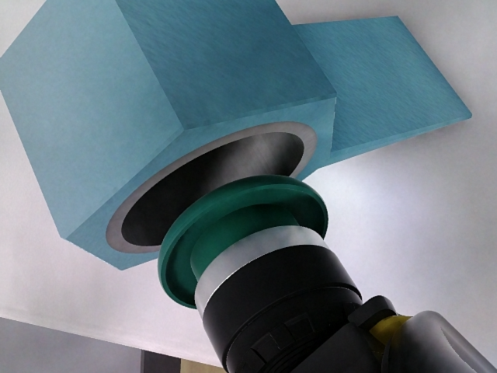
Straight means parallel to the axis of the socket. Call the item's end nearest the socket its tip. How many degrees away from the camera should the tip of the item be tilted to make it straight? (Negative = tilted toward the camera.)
-21°
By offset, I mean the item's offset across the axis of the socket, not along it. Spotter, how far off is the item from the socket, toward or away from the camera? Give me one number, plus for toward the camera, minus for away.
-3 mm
